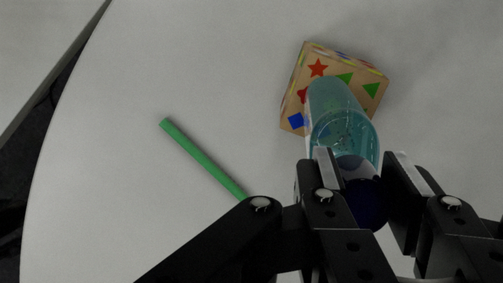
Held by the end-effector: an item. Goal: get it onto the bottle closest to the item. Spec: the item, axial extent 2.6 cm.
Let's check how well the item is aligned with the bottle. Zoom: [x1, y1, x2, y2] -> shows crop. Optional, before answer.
[300, 110, 420, 230]
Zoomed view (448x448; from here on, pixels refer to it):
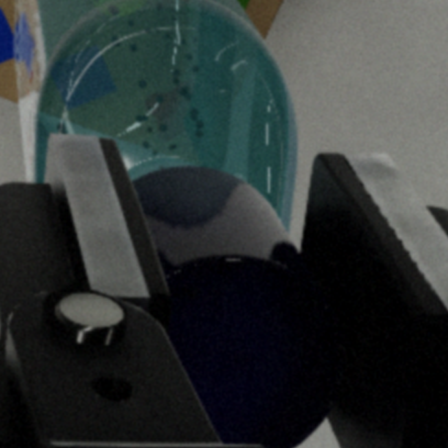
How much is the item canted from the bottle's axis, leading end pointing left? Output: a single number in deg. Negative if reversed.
1
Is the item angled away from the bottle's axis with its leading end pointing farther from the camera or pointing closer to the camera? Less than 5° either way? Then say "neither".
neither
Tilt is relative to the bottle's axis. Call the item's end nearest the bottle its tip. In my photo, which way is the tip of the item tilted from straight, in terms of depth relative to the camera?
Away from the camera
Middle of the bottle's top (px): (173, 224)
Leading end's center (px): (183, 259)
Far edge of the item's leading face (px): (210, 346)
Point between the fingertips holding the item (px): (194, 241)
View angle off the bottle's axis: 25°
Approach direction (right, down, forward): [0.09, -0.35, 0.93]
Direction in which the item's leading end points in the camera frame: [0.08, -0.31, 0.95]
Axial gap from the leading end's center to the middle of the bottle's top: 9 mm
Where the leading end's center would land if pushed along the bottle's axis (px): (173, 225)
